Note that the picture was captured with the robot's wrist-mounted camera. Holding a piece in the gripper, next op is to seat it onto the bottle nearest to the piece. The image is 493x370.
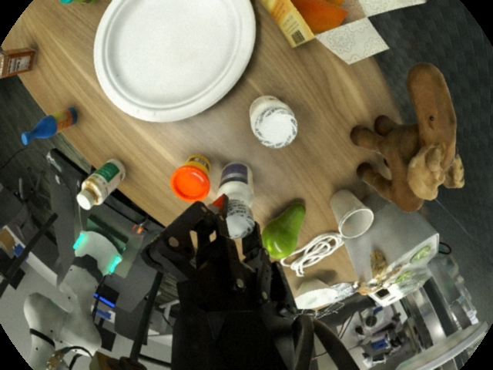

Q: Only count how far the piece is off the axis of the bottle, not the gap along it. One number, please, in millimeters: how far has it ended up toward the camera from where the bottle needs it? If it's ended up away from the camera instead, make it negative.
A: +5.0 mm

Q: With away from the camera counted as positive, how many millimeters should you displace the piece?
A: 5.0 mm

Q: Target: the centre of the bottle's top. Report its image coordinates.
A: [234, 209]

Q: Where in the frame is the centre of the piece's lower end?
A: [234, 214]

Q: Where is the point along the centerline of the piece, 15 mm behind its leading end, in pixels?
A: [234, 224]

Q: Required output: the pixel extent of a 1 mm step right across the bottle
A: 0.9

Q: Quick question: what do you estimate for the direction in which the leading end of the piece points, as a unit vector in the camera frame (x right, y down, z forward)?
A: [-0.02, -0.51, 0.86]

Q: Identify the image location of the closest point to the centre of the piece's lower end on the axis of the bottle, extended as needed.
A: [234, 218]

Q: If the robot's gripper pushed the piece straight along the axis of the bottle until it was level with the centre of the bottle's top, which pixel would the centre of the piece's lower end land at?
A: [235, 206]
